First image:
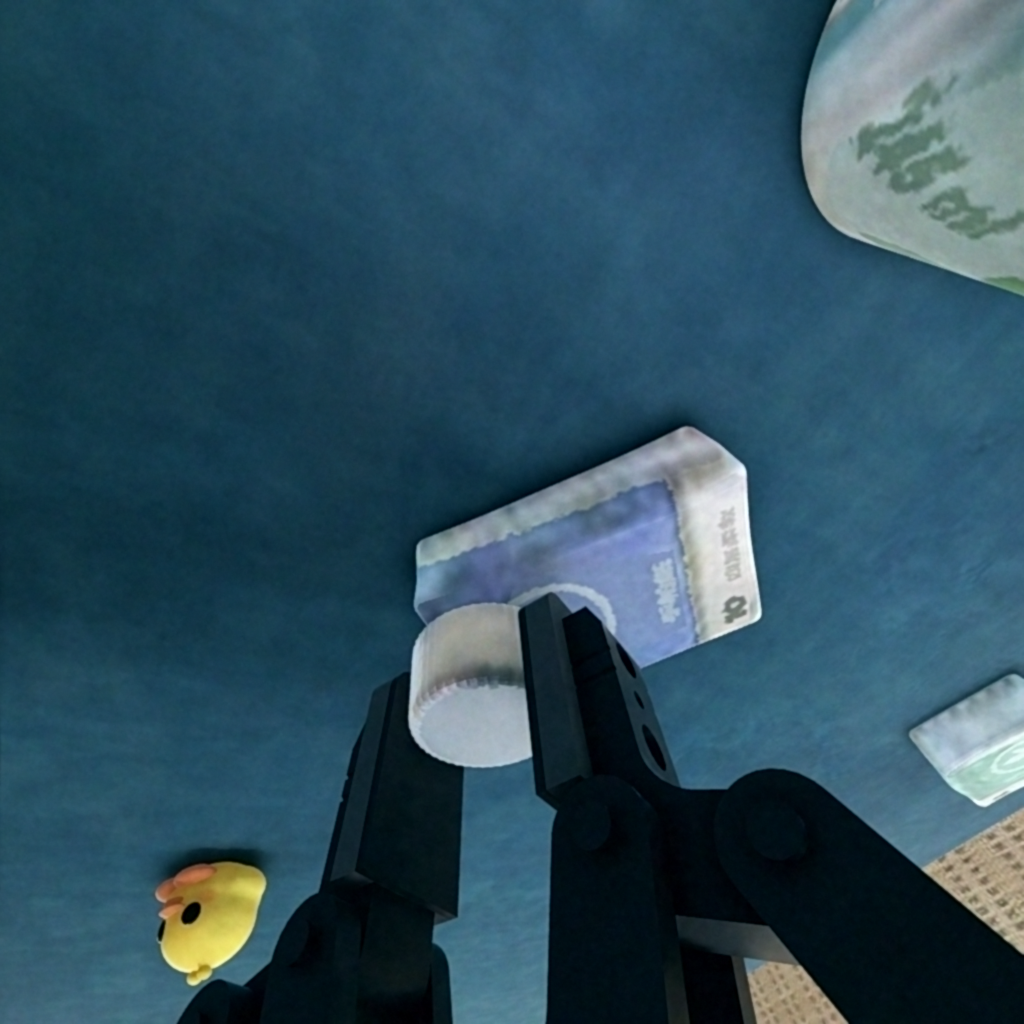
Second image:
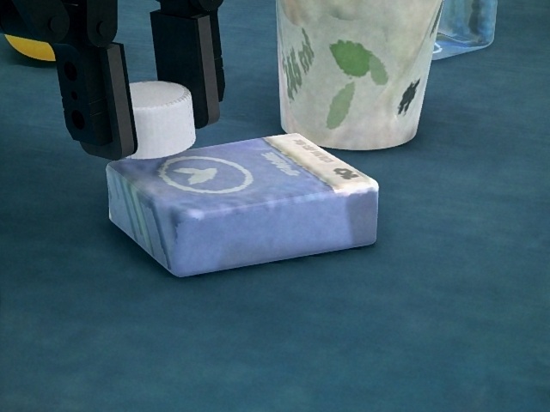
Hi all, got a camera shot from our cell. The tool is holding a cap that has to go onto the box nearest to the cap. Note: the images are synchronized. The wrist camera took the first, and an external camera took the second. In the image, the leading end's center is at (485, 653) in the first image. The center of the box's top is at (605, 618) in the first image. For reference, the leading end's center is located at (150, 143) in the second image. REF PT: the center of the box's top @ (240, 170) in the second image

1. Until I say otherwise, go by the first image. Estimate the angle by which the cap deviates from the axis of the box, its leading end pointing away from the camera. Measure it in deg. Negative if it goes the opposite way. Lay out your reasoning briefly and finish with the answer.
If it were straight, the cap would be seen about 51° from end-on
It's seen about 50° from end-on
Its tail end leans 51 - 50 = 1° closer to the camera, so its leading end points farther from the camera
So: 1

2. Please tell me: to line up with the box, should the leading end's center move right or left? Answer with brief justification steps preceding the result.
Leading end at (485, 653), box at (605, 618)
Gap along the axis ≈ 8.3 mm
Pushed straight on, it lands at (480, 623)
Its miss has a component of 120.8 px left
Scale that way ≈ 4.4 px/mm
Offset = 120.8 / 4.4 = 27.5 mm
So: Right

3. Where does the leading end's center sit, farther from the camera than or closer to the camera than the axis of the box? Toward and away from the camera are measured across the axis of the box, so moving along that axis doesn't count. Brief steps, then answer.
The first image: leading end at (485, 653), box at (605, 618)
The second image: leading end at (150, 143), box at (240, 170)
Let g be the gap along the axis, d the offset away from the first image's camera, and s the offset to the right in the first image
s ≈ -27.5 mm
In the first image it looks -3.2 mm out along the axis: 0.78 g + 0.62 d + 0.09 s = -3.2
In the second image it looks 7.6 mm out along the axis: 0.93 g - 0.33 d + 0.15 s = 7.6
Solving: g = 8.4 mm, d = -11.8 mm
So: Closer
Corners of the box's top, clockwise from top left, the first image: (409, 612), (749, 470), (763, 623), (498, 729)
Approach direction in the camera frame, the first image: [-0.19, -0.57, 0.80]
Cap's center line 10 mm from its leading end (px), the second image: (147, 114)
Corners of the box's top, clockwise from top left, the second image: (103, 160), (298, 130), (379, 180), (175, 215)
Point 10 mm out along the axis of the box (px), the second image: (242, 141)
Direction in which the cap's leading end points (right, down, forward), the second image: [0.06, 0.92, 0.38]
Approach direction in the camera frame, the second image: [-0.05, 0.93, 0.37]
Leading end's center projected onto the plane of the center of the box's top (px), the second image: (149, 166)
